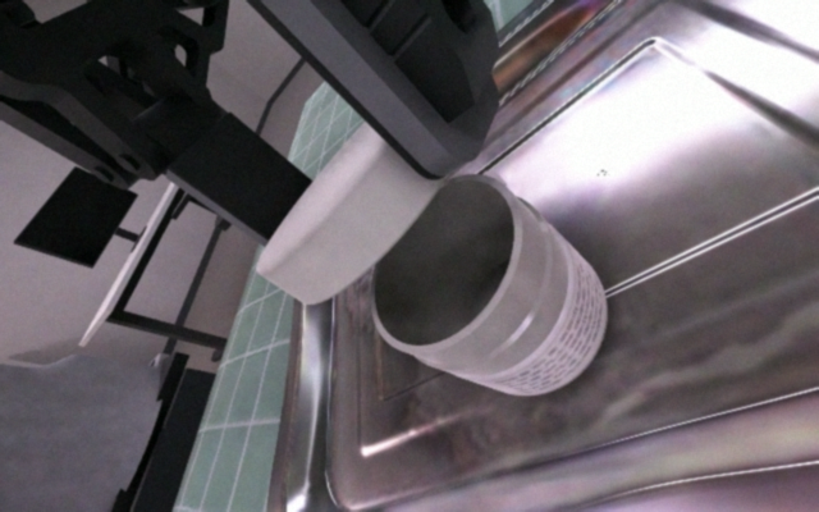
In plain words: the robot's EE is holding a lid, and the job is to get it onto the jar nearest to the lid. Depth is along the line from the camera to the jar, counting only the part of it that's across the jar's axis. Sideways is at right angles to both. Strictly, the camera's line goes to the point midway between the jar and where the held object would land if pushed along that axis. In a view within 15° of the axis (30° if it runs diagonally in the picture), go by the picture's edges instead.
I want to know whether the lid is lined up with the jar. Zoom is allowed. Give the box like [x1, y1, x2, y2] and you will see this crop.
[200, 0, 600, 400]
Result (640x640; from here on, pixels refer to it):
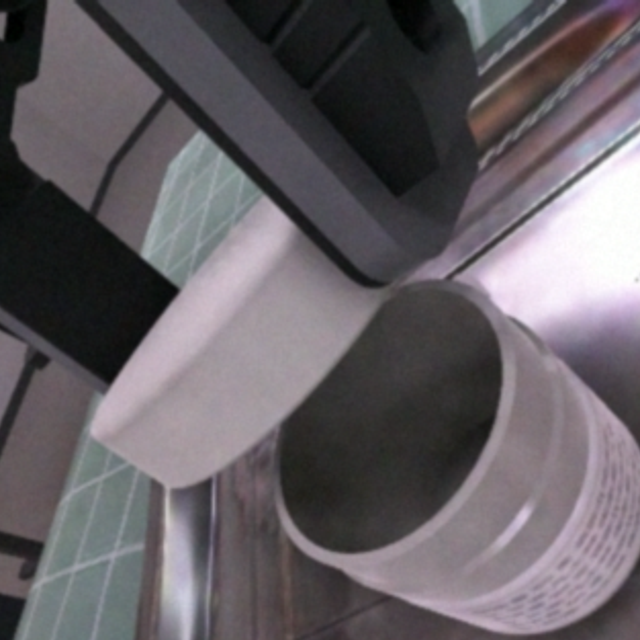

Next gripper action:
Swing the lid's tail end 7° down in the image and 13° closer to the camera, pivoting on its leading end. Move the lid 2.9 mm down in the image and 6.9 mm closer to the camera. Then guide it straight on.

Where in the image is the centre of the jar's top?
(374, 412)

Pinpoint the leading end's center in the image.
(281, 327)

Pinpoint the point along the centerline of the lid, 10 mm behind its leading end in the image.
(225, 278)

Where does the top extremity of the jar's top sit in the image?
(460, 280)

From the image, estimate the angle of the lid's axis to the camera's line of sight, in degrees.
76

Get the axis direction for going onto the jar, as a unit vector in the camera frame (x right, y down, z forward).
[0.69, 0.41, 0.59]

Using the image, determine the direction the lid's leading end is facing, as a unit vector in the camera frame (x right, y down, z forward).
[0.70, 0.59, 0.40]

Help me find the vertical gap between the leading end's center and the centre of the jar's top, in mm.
17.0

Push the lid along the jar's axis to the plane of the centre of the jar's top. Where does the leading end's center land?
(361, 380)

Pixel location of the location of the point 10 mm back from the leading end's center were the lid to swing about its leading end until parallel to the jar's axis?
(223, 288)
